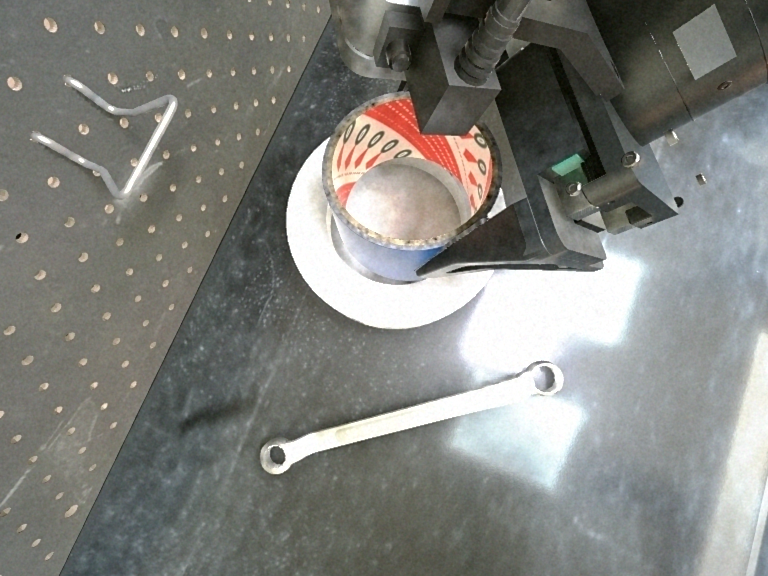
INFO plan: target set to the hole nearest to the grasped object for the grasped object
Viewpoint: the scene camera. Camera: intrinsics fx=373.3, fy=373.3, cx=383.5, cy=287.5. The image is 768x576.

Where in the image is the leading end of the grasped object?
[407, 212]
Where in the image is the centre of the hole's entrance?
[396, 215]
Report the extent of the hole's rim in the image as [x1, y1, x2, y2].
[326, 151, 466, 284]
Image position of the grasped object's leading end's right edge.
[479, 219]
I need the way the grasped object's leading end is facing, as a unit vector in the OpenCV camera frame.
[0.03, 0.26, 0.97]
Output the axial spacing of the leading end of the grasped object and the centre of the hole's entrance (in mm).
5 mm
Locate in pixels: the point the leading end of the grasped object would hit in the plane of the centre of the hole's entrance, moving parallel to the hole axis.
[407, 215]
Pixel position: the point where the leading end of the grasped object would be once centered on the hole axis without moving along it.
[396, 212]
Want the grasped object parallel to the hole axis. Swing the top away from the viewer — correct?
No
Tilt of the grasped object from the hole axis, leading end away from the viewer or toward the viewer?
Toward
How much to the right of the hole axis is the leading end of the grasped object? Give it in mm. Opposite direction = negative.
7
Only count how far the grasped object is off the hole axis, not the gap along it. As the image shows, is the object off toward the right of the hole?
Yes
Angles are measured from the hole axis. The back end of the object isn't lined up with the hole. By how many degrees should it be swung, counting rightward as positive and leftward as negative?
+2°
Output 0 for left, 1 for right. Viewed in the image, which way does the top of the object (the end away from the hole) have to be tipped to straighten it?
1
